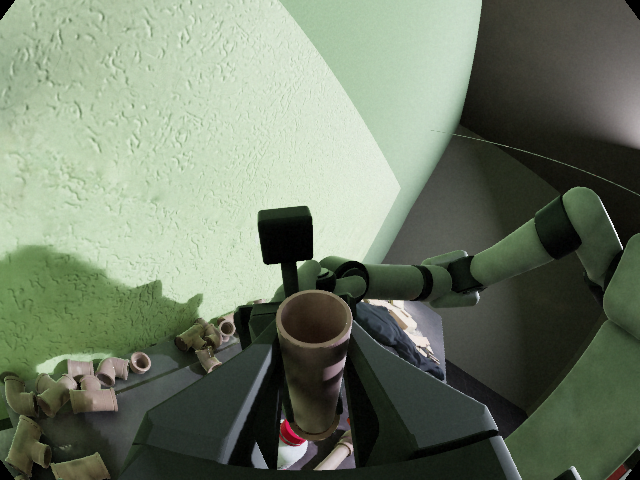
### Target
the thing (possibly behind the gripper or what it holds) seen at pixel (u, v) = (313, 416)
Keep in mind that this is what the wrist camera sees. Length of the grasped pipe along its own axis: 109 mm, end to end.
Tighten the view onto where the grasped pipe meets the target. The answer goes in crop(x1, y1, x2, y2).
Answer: crop(280, 320, 400, 440)
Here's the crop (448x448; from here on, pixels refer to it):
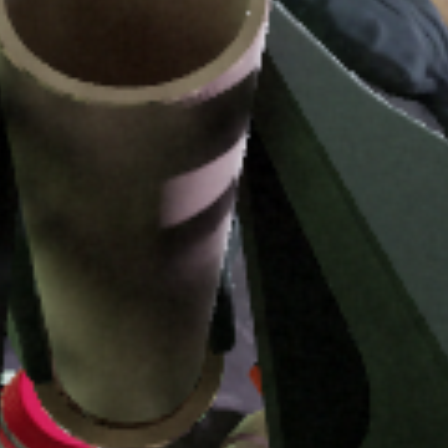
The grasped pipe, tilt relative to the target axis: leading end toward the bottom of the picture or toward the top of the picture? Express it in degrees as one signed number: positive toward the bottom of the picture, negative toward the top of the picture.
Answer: +3.9
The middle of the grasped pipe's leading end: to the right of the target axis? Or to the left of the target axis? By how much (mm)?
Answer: right, 1 mm
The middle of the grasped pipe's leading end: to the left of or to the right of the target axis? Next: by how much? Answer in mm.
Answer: right, 1 mm
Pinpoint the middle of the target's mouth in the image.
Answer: (126, 359)
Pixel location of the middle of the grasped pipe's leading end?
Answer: (128, 356)
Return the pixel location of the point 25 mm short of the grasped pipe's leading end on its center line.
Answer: (128, 310)
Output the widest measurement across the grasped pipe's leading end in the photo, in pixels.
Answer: 148 px
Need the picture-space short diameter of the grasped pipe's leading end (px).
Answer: 130 px
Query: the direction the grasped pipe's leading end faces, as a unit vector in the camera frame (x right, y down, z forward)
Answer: [-0.01, 0.82, 0.57]
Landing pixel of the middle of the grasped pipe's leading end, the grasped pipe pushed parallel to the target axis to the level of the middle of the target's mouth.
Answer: (129, 368)
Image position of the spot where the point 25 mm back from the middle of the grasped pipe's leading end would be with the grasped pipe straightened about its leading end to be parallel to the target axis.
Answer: (127, 320)
